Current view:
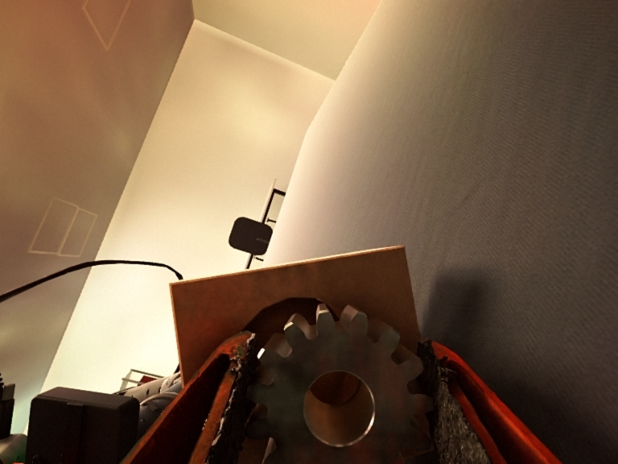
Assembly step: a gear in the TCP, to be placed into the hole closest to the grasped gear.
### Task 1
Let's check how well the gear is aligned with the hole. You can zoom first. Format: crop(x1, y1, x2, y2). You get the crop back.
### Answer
crop(100, 124, 440, 464)
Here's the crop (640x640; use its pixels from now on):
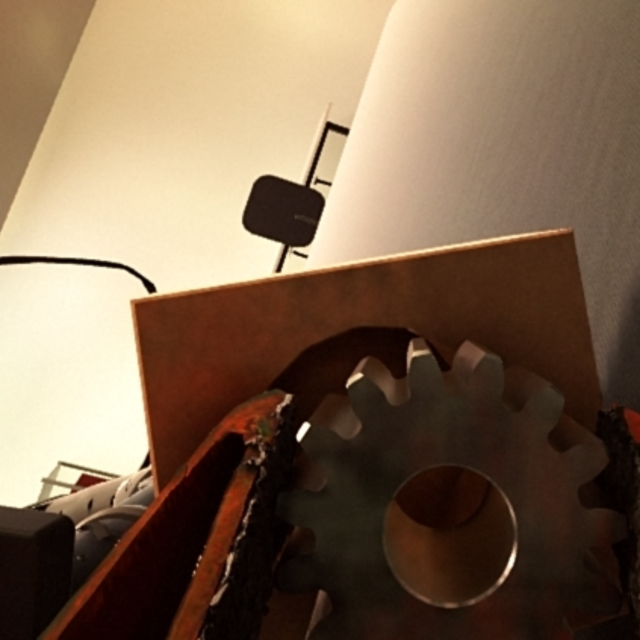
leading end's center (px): (438, 475)
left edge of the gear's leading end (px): (302, 476)
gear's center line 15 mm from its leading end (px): (444, 506)
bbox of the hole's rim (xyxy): [244, 326, 498, 596]
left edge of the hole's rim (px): (242, 466)
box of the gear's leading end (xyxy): [304, 337, 574, 621]
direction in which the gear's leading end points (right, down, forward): [0.02, 0.14, 0.99]
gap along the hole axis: 7.9 mm
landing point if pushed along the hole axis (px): (424, 461)
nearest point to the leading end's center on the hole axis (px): (387, 472)
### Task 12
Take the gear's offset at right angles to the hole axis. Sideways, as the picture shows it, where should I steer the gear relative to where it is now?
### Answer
Further left
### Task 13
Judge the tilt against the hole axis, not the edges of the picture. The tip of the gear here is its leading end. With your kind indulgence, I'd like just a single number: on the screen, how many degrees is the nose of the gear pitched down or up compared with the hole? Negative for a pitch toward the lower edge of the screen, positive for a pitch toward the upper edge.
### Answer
-2°
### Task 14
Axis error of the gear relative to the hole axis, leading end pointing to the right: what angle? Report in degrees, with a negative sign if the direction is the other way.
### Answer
14
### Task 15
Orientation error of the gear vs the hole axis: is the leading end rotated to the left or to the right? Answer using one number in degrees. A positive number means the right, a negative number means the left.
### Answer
14
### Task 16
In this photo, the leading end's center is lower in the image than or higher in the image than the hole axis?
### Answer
lower
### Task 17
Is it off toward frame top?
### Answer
No
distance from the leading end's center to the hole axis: 8.2 mm
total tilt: 14°
